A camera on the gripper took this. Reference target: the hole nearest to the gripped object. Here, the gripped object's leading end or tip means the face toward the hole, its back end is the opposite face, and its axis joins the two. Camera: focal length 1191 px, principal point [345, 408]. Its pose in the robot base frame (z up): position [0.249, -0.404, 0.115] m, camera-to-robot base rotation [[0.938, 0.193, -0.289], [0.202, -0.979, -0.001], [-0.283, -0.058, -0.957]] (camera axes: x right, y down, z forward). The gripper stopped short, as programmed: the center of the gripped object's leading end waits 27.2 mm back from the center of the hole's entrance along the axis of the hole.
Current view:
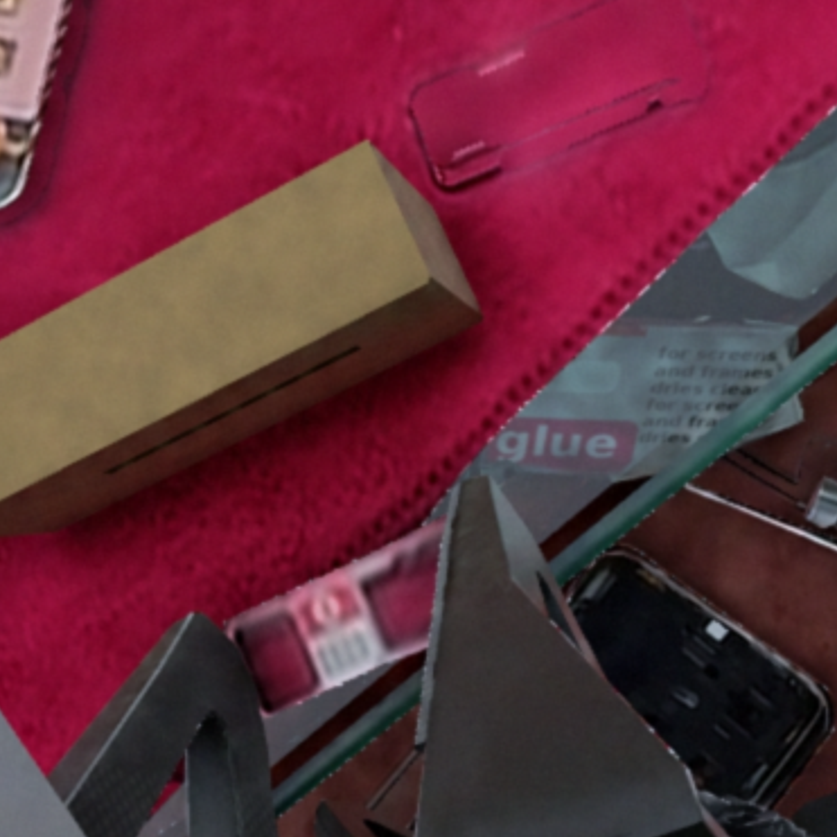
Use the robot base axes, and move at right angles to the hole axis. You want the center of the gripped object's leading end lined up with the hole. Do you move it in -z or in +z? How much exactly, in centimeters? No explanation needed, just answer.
0.38 cm -z
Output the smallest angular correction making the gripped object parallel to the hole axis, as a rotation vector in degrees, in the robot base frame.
[-1, -1, 0]
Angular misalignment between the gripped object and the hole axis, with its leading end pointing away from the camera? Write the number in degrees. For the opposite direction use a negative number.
-1
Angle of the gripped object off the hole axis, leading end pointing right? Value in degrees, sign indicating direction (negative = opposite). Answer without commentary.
-1
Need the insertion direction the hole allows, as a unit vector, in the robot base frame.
[-0.59, 0.80, 0.00]
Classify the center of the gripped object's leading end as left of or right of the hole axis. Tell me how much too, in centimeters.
0.72 cm right
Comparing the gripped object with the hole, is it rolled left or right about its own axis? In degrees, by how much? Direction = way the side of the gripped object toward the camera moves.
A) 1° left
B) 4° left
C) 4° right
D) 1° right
B
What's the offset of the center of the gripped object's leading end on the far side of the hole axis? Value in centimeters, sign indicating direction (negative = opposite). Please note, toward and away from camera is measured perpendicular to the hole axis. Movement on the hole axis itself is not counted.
-0.63
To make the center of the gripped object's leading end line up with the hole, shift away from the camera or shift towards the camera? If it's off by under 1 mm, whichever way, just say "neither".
away
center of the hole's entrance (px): [229, 412]
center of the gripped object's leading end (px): [346, 559]
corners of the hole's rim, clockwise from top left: [100, 473], [356, 345], [363, 347], [110, 474]
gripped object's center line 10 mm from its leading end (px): [375, 626]
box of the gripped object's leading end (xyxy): [219, 496, 481, 618]
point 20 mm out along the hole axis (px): [281, 536]
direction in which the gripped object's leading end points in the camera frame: [-0.41, -0.90, 0.15]
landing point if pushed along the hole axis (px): [271, 384]
